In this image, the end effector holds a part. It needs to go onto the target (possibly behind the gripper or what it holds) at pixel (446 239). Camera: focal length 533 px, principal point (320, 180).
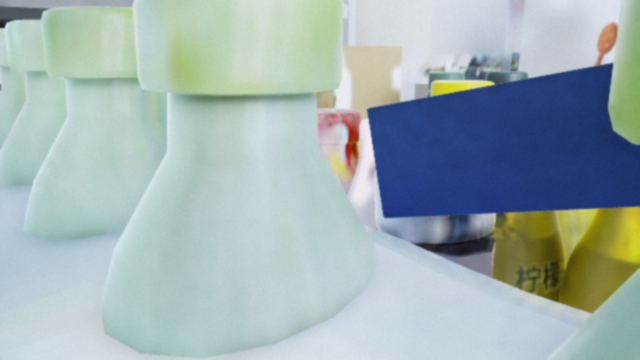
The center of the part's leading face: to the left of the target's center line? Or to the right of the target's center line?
Left
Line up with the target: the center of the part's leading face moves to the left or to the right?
Right
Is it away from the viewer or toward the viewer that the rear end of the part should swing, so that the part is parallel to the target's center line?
Toward
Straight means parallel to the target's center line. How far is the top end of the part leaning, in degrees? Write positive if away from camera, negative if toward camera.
+2°
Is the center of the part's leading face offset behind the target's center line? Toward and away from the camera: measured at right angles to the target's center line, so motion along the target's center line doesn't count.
Yes
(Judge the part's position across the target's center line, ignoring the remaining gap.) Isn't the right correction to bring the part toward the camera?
Yes
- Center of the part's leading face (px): (434, 228)
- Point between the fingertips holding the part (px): (413, 153)
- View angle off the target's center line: 71°
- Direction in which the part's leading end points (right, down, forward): [0.06, 0.98, 0.17]
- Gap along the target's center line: 2.3 mm
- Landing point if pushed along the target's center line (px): (434, 236)
